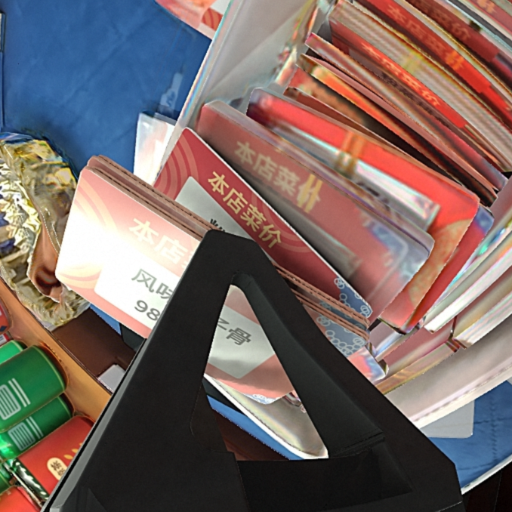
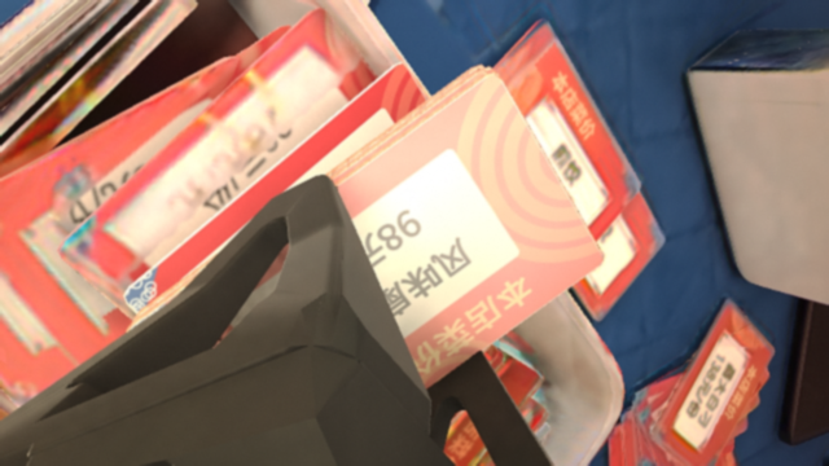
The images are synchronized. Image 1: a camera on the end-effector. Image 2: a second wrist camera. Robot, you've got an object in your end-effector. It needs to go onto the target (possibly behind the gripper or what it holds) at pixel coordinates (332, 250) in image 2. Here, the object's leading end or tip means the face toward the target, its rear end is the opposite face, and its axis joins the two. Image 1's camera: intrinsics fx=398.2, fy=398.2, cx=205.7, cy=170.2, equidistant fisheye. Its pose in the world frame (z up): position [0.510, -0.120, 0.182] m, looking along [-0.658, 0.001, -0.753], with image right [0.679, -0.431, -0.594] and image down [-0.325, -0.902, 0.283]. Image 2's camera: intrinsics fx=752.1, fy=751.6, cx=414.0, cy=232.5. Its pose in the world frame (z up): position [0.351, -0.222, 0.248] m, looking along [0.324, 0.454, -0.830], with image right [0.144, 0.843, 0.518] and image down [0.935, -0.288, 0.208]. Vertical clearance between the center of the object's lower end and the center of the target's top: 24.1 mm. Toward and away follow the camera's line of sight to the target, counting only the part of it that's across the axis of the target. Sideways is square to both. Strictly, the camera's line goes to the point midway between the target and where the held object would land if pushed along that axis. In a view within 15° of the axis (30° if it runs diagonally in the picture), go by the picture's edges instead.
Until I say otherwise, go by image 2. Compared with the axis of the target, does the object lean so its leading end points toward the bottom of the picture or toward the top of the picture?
Up

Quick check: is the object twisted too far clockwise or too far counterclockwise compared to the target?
counterclockwise

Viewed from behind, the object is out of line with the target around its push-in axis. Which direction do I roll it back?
Clockwise

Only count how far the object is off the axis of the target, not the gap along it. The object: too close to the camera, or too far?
Too far

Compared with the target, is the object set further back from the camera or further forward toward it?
Further back

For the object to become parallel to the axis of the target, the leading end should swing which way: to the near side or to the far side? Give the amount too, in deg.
Near side, 6.0°

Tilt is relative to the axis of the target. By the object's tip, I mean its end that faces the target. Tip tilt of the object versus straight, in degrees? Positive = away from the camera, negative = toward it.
+6.0°

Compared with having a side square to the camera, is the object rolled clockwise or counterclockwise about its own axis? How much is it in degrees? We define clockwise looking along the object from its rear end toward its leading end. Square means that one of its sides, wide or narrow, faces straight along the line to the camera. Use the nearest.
Counterclockwise, 10.2°

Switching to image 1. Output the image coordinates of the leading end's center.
x=198, y=294

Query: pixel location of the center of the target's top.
x=237, y=261

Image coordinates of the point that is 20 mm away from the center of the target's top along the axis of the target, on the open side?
x=203, y=288

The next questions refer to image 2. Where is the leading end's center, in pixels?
x=378, y=279

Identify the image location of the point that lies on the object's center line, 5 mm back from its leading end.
x=383, y=289

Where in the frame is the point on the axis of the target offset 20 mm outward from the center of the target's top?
x=369, y=269

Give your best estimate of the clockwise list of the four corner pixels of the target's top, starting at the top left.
x=116, y=295, x=402, y=55, x=497, y=215, x=263, y=442

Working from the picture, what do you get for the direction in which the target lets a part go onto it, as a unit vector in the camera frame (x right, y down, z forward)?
[-0.52, -0.21, 0.83]

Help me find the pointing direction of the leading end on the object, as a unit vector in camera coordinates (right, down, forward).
[-0.28, -0.41, 0.87]

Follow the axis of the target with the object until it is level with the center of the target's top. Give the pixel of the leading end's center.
x=333, y=255

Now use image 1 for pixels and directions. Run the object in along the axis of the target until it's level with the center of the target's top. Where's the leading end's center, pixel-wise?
x=239, y=260

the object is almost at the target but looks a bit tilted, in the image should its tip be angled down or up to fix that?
its tip should be angled down.

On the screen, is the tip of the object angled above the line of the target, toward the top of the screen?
Yes
